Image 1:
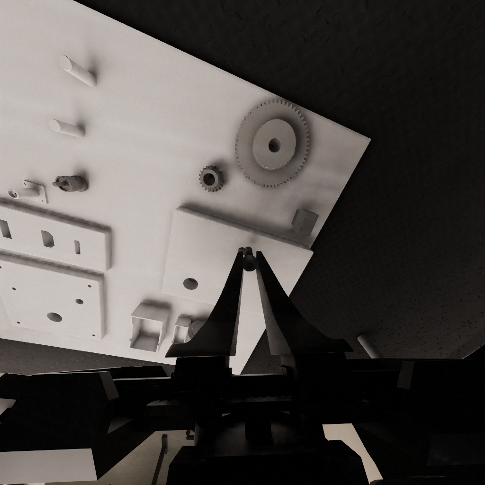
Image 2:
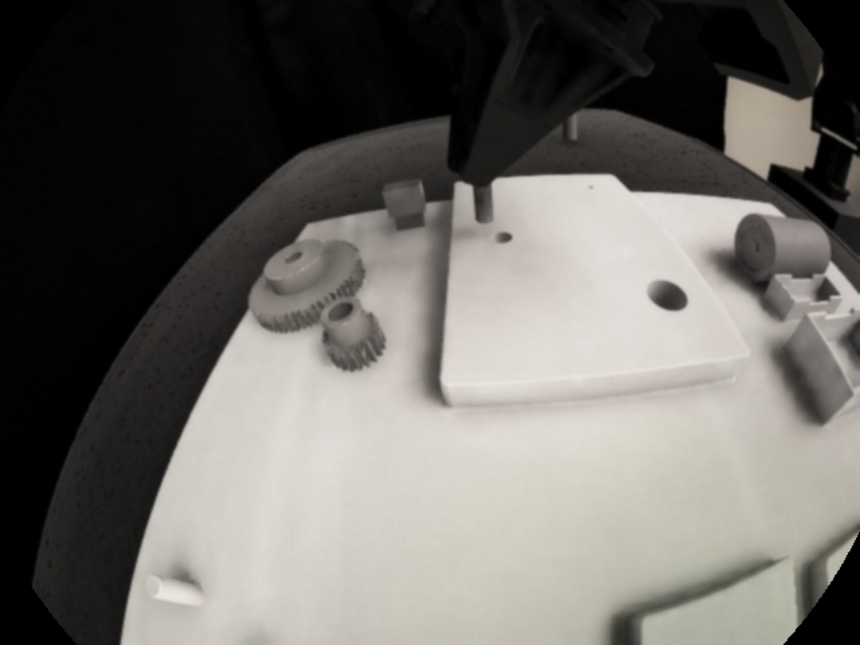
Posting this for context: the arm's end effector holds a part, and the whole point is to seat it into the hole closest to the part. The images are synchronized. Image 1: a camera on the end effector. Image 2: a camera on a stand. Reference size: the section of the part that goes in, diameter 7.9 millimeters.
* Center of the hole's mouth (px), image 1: (242, 251)
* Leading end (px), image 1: (248, 249)
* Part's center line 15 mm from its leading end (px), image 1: (248, 257)
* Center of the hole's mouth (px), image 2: (501, 237)
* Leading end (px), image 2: (484, 219)
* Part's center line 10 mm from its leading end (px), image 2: (483, 198)
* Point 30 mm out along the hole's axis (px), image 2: (496, 172)
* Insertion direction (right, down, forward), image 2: [0.18, 0.70, 0.69]
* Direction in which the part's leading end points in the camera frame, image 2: [0.15, 0.71, 0.69]
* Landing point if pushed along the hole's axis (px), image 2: (486, 234)
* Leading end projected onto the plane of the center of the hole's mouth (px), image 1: (247, 246)

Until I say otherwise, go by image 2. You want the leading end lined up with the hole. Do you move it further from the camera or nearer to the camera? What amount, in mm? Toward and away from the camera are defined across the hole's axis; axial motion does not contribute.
3.7 mm nearer

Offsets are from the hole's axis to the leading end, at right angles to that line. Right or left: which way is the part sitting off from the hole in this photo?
left

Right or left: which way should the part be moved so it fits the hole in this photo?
right

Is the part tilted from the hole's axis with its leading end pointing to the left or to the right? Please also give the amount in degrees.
2° left

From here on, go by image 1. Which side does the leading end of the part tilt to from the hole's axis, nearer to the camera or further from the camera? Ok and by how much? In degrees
2° nearer
